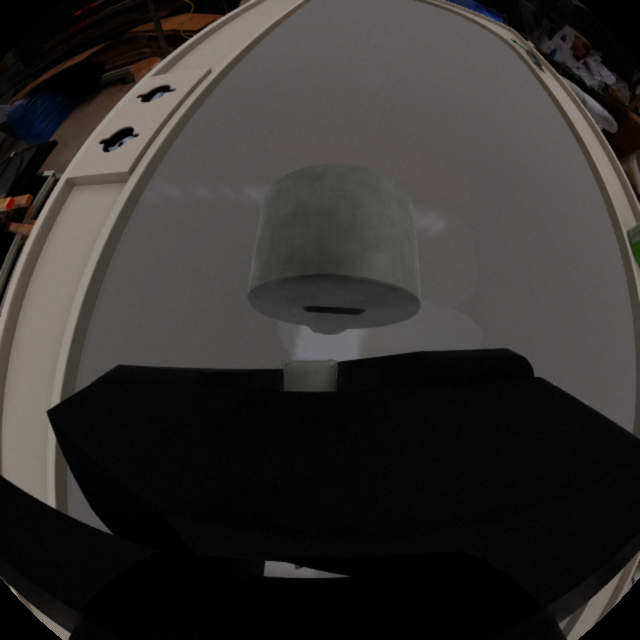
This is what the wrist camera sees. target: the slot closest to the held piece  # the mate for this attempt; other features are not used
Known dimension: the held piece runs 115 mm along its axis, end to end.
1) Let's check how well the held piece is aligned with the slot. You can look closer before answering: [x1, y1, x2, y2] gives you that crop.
[220, 250, 390, 420]
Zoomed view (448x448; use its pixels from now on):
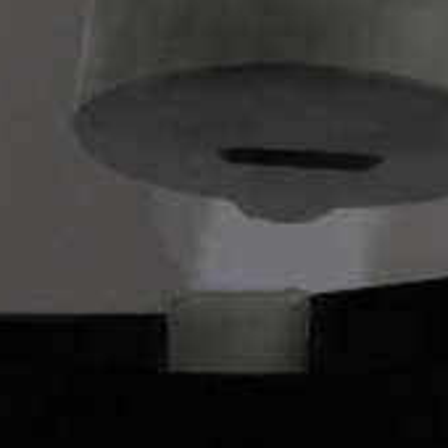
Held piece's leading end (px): (235, 287)
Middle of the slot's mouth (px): (299, 158)
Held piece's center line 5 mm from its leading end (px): (235, 320)
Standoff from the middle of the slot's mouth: 2.0 cm
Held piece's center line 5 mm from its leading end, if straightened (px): (233, 320)
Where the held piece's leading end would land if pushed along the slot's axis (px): (244, 155)
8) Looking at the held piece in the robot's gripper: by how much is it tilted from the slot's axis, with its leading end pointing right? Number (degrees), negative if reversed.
-3
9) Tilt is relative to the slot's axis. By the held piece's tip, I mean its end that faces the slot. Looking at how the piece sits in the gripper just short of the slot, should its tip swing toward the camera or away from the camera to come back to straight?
Its tip should swing 11° away from the camera.
